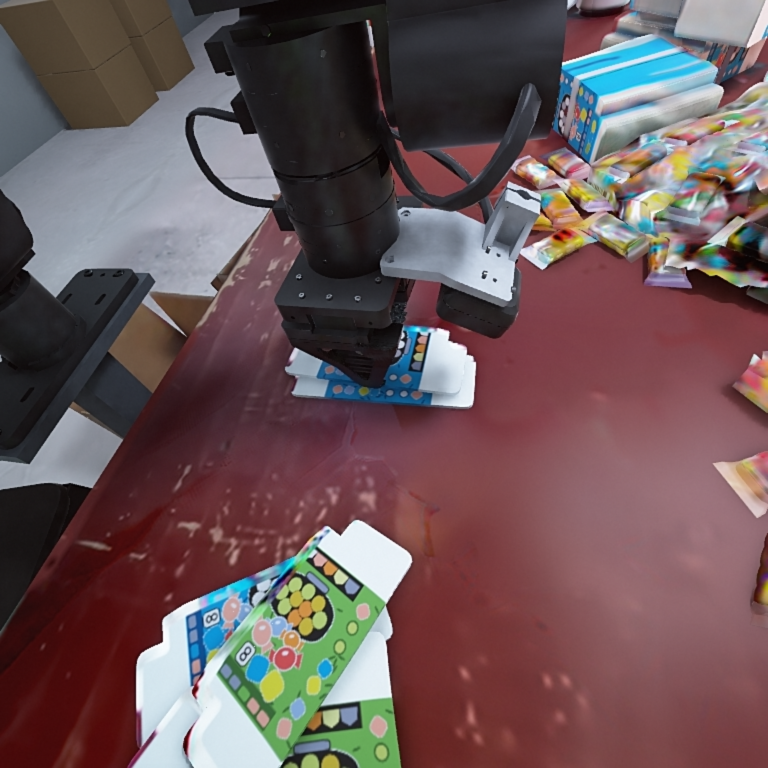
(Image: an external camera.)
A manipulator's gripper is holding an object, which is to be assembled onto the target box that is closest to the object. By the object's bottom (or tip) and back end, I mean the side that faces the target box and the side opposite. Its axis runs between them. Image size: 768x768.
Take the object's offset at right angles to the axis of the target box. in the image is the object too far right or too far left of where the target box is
too far left
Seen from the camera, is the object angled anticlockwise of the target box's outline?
No
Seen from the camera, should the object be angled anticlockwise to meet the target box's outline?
Yes
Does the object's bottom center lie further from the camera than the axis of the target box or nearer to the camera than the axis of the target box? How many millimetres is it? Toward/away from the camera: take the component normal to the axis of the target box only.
further, 14.1 mm
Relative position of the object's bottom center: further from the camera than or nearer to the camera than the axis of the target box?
further
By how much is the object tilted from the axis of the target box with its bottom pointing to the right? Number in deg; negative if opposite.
0
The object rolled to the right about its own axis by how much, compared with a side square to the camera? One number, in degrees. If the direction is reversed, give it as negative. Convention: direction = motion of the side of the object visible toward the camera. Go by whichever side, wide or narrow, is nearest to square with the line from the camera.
-26
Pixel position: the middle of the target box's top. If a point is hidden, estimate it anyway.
(383, 367)
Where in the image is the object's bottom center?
(376, 354)
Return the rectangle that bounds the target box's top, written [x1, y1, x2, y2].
[291, 336, 475, 405]
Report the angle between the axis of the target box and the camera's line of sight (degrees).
39 degrees
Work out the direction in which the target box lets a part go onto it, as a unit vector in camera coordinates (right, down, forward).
[0.15, 0.57, 0.80]
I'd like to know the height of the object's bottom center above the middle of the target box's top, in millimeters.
1.0 mm
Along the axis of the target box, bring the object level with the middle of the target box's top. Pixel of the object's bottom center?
(377, 354)
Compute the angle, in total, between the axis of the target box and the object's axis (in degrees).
0 degrees
